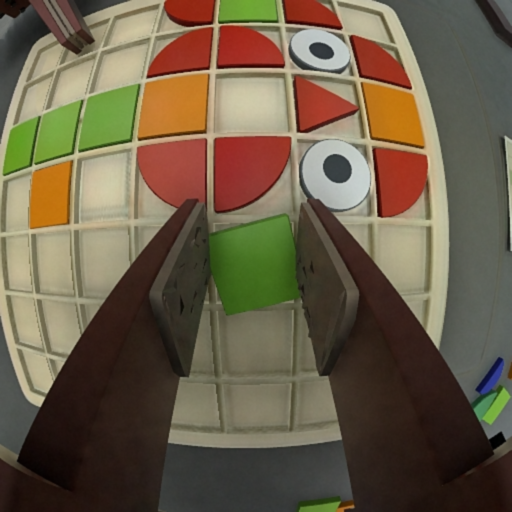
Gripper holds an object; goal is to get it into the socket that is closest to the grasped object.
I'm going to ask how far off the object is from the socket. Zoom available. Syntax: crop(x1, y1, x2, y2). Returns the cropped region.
crop(200, 180, 340, 320)
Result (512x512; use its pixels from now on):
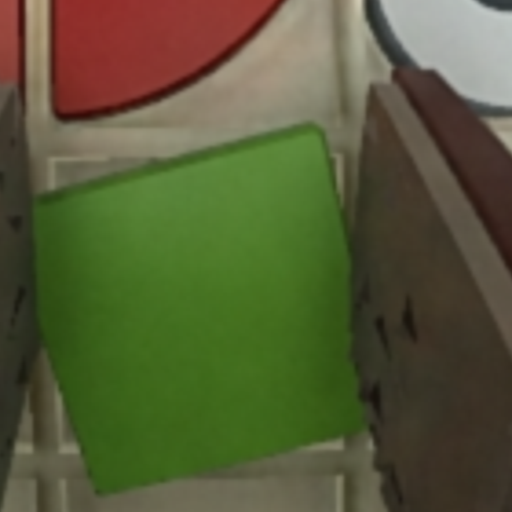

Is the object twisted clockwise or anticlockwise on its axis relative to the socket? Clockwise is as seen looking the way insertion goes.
Anticlockwise

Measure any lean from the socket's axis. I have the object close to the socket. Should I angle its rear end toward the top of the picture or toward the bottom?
Top

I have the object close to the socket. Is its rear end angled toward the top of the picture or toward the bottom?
Bottom

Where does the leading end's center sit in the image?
(202, 308)

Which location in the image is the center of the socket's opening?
(198, 306)

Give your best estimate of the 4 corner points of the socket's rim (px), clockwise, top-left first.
(47, 156), (344, 152), (344, 450), (56, 455)

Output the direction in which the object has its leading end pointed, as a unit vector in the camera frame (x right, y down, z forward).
[-0.02, -0.25, 0.97]

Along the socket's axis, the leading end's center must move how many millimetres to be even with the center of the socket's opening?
Can't tell exactly when looking along the axis: probably 2 to 13 mm. A side view would help.

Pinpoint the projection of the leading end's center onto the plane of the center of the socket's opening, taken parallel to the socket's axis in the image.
(201, 304)
